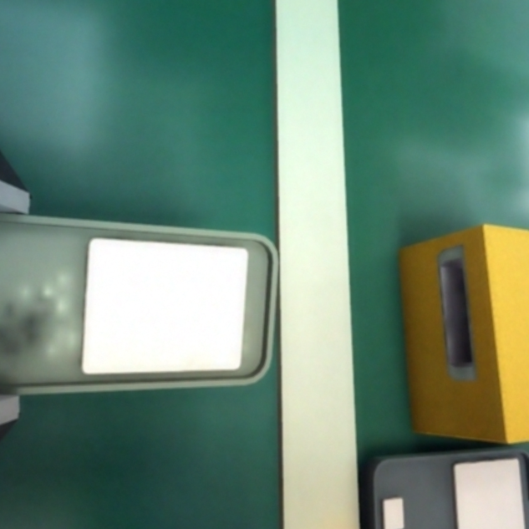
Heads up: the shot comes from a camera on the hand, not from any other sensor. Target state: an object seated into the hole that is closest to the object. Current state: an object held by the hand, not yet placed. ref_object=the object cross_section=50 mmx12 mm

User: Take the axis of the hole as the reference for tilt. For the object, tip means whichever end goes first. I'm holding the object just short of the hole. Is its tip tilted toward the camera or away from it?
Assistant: Toward the camera.
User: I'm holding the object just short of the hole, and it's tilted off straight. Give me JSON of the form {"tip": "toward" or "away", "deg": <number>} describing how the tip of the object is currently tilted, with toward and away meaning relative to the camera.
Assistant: {"tip": "toward", "deg": 4}
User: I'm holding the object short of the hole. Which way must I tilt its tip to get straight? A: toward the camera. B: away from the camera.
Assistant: B
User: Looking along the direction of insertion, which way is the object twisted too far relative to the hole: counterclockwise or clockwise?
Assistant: clockwise
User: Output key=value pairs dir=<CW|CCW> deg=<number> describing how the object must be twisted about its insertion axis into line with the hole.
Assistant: dir=CCW deg=14
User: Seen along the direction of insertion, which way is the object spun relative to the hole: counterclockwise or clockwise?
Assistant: It's spun clockwise.
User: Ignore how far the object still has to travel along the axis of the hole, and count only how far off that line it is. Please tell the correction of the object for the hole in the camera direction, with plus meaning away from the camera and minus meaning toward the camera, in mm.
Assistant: +24.5 mm
